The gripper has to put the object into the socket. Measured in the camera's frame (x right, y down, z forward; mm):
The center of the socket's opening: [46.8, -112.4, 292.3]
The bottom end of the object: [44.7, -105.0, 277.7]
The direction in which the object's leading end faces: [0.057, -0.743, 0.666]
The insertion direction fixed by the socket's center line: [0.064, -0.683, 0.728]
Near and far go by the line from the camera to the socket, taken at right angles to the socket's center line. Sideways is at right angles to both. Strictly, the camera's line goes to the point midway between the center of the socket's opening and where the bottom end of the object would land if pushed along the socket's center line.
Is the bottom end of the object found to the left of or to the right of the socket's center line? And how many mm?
0.0 mm

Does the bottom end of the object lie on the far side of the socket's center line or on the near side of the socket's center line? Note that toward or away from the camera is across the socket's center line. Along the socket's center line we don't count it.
near side

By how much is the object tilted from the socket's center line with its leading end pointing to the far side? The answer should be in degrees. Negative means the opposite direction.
-5

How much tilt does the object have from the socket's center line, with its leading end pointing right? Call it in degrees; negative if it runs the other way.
1
